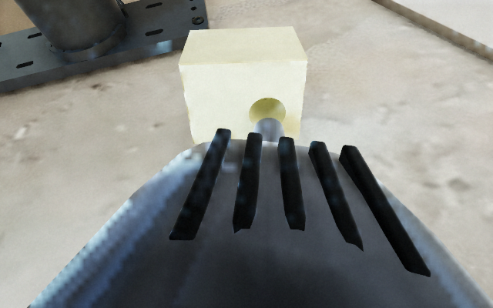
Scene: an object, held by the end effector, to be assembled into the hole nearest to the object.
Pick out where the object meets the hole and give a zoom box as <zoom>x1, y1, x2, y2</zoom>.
<zoom>180, 50, 340, 210</zoom>
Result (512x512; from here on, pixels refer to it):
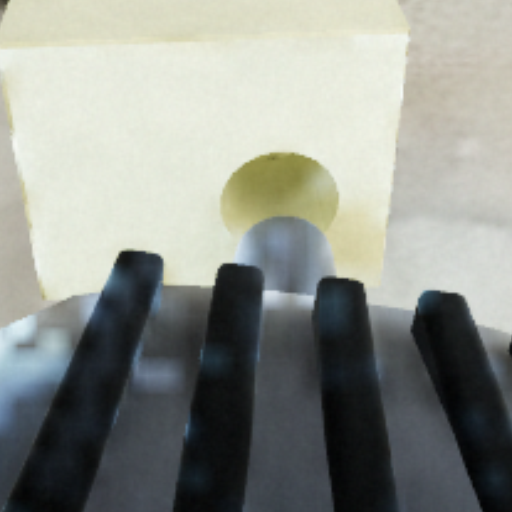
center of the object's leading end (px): [283, 259]
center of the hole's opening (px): [279, 204]
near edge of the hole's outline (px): [271, 152]
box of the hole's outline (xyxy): [219, 151, 339, 252]
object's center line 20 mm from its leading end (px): [281, 334]
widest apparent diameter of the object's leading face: 99 px
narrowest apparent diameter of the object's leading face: 90 px
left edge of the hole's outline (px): [220, 213]
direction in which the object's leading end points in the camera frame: [0.08, -0.45, 0.89]
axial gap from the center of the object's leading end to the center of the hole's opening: 10 mm
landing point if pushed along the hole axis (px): [277, 214]
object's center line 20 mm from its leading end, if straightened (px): [300, 371]
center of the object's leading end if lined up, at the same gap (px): [286, 248]
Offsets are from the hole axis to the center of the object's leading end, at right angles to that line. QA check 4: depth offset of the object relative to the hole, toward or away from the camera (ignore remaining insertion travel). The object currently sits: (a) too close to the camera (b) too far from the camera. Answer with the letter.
b
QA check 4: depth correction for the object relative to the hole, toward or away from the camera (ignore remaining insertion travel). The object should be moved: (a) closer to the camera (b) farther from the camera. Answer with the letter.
a
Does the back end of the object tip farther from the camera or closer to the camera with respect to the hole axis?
closer
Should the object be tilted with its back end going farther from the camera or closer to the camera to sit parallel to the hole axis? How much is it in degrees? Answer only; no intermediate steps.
14 degrees farther
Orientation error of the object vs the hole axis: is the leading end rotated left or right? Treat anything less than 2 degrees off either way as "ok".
right
